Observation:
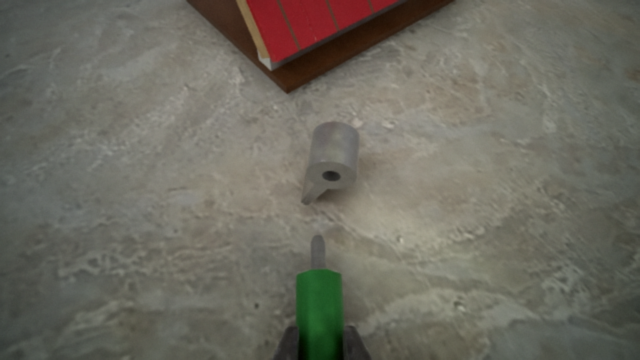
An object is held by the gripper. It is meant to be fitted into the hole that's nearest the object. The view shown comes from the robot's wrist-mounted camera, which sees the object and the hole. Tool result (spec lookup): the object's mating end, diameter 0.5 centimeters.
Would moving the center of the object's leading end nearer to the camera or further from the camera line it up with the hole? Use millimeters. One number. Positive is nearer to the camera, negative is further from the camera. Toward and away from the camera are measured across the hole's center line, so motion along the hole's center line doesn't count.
0.5

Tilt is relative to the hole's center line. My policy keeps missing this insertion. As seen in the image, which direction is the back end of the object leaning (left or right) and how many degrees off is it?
Right, 8.3 degrees

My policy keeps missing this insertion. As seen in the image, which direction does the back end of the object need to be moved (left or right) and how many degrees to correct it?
Left, 8.3 degrees
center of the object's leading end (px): (317, 236)
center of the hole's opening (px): (331, 176)
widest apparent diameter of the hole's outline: 19 px
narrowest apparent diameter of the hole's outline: 10 px
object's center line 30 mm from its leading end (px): (320, 332)
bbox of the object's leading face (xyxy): [311, 233, 323, 238]
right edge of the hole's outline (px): (340, 177)
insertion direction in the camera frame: [0.12, -0.84, 0.53]
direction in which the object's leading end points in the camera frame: [-0.03, -0.85, 0.53]
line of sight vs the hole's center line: 57.4 deg
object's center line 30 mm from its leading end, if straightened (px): (305, 332)
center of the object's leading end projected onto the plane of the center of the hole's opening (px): (325, 176)
